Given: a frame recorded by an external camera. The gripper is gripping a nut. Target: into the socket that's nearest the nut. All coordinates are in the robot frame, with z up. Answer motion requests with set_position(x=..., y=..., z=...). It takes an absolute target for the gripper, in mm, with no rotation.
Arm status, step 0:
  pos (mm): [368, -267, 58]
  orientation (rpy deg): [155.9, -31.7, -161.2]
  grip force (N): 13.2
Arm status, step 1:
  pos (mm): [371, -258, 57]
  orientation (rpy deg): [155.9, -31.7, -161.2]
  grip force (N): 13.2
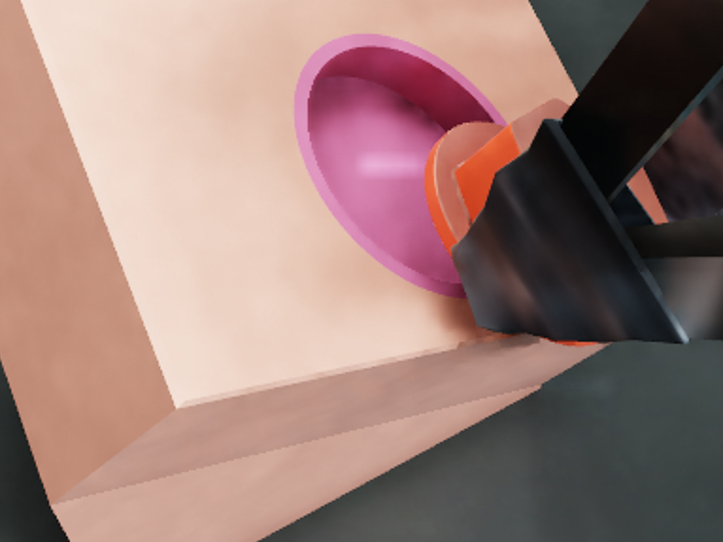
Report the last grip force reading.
13.2 N

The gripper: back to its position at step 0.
set_position(x=368, y=-267, z=58)
